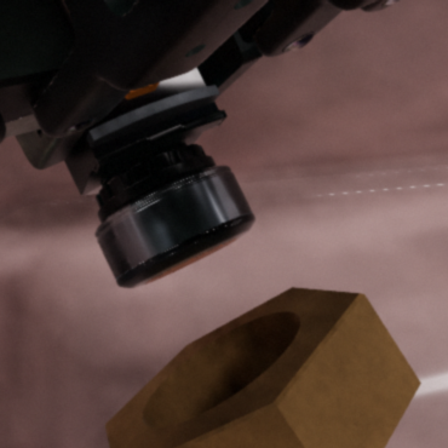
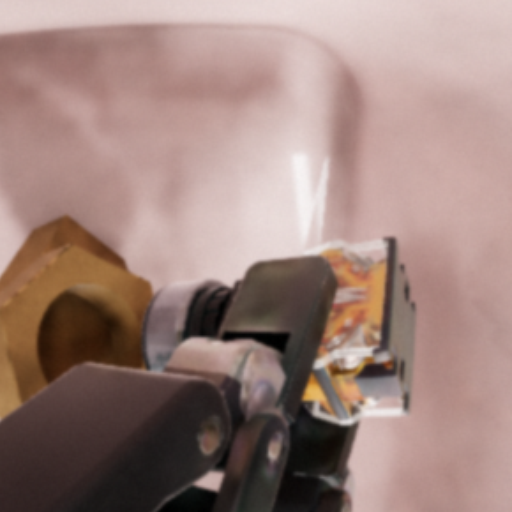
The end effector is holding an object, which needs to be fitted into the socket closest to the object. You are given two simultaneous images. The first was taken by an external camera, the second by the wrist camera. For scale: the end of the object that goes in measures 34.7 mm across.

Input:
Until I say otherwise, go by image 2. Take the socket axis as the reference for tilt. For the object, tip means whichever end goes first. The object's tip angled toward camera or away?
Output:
toward
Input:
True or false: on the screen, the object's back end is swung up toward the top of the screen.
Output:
False
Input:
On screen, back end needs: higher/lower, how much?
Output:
Higher, 3.1°
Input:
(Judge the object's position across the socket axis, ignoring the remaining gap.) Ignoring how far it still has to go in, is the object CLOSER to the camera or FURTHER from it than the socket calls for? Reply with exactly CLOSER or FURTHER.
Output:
FURTHER
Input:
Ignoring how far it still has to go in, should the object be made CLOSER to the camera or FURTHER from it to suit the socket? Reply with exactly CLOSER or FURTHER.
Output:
CLOSER
